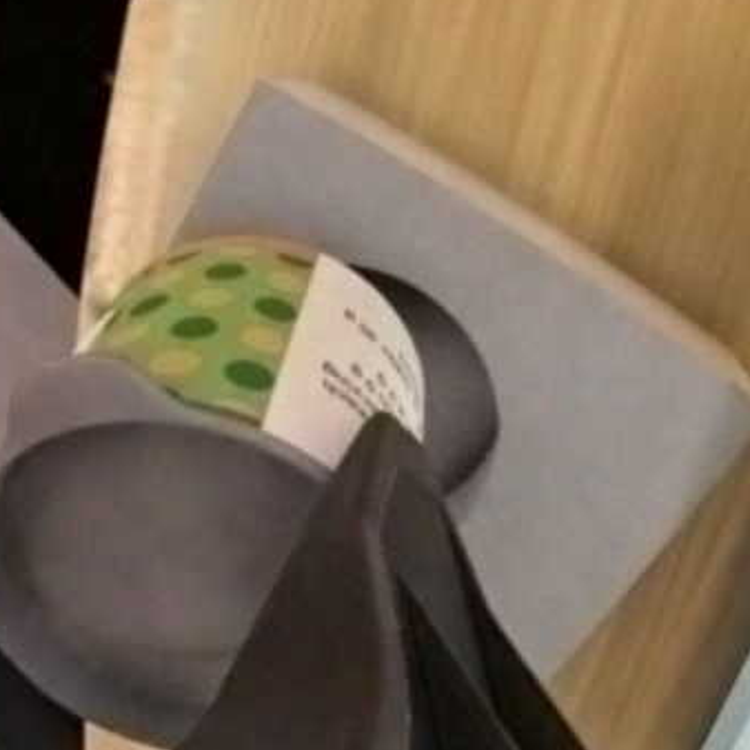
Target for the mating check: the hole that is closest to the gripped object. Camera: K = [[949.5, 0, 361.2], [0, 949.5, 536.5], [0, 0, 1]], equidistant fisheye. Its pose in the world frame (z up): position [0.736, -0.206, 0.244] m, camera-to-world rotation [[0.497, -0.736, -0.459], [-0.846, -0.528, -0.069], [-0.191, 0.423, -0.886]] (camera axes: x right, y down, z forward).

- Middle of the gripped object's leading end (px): x=254, y=391
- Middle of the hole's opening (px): x=334, y=425
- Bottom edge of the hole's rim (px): x=336, y=570
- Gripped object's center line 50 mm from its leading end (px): x=187, y=581
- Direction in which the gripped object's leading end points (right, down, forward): [0.10, -0.64, 0.76]
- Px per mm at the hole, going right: 5.0
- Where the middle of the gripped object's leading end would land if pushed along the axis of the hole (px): x=277, y=369
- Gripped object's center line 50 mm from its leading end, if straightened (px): x=144, y=501
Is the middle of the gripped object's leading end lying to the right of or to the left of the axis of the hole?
Left
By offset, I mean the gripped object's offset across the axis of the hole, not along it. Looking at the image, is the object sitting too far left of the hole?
Yes
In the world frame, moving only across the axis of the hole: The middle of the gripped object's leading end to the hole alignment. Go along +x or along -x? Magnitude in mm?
-x, 3.6 mm
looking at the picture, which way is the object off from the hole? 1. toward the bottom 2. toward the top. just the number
2
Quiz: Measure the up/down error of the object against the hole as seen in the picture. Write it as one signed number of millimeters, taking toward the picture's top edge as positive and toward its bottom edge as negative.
+10.7 mm
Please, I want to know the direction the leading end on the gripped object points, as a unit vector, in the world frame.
[0.17, 0.20, -0.96]
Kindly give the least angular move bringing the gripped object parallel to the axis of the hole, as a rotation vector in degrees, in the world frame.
[-12, 10, 0]
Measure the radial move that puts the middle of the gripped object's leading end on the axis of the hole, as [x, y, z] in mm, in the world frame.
[-3.6, -15.0, 0.0]
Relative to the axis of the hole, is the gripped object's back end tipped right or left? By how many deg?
Right, 5°
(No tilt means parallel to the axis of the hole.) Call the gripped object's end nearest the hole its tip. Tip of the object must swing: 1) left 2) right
2
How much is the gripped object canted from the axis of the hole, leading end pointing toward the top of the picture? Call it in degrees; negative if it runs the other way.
+14
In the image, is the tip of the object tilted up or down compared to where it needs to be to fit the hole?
up
